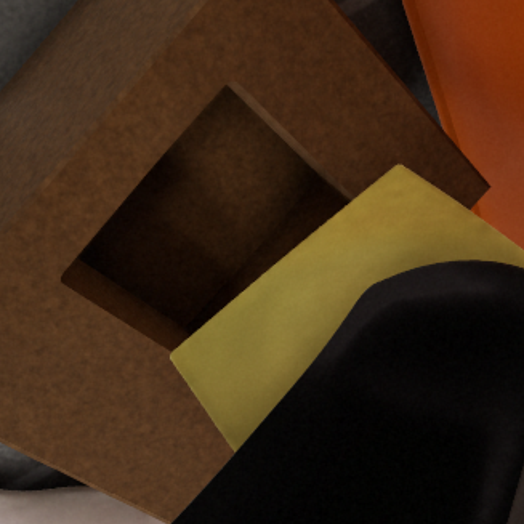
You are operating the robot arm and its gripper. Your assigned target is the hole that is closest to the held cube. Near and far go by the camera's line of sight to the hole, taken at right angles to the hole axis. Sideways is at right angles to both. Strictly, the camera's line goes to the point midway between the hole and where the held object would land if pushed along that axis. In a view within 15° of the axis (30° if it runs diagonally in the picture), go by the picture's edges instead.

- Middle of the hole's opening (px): (232, 249)
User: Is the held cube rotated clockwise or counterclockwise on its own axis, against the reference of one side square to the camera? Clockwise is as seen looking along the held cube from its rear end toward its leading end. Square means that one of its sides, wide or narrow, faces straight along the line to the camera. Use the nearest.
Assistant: Clockwise
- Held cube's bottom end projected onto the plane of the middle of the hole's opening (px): (241, 237)
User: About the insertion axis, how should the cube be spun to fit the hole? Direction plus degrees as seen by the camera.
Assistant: CCW 11°
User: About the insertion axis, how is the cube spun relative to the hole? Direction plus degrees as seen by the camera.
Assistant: CW 11°
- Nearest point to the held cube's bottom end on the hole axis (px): (338, 360)
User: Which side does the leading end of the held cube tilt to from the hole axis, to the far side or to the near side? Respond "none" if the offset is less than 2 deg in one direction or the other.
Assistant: none
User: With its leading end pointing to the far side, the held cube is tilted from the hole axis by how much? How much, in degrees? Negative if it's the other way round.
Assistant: 1
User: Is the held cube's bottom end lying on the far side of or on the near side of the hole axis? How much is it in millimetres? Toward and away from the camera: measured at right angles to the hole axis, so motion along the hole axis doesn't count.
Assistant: 0 mm
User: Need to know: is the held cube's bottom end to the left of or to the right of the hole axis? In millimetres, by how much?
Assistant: Right, 2 mm
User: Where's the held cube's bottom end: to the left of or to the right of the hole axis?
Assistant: Right
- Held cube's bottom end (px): (350, 347)
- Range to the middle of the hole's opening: 15.6 cm
